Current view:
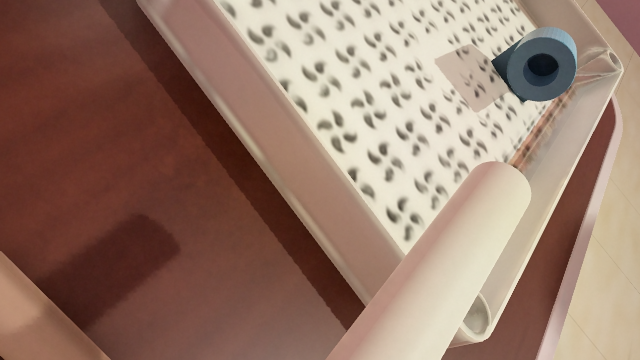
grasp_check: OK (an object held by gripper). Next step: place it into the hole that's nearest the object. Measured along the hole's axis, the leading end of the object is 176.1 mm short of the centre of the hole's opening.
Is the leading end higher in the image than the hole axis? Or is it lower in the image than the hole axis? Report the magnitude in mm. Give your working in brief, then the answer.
Leading end at (498, 189), hole at (540, 70)
Gap along the axis ≈ 176.1 mm
Pushed straight in, it lands at (540, 64)
Its miss has a component of 5.9 px toward the top of the picture
Scale that way ≈ 1.95 px/mm
Offset = 5.9 / 1.95 = 3.0 mm
Final answer: higher, 3.0 mm
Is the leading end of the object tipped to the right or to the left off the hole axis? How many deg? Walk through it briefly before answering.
Leading end at (498, 189)
50 mm back along its center line: (404, 329)
If it were straight, that would be at (459, 304)
The difference has a component of 54.3 px to the left
At about 6.04 px/mm, that's 54.3 / 6.04 = 9.0 mm
Its rear end leans asin(9.0 / 50) = 10° that way, so its leading end points to the right
Final answer: right, 10°
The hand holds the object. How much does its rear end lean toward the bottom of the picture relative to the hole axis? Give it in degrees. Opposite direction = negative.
11
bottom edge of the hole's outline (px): (538, 86)
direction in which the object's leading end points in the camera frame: [0.56, -0.49, 0.67]
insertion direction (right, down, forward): [0.41, -0.36, 0.84]
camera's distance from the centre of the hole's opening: 30.5 cm
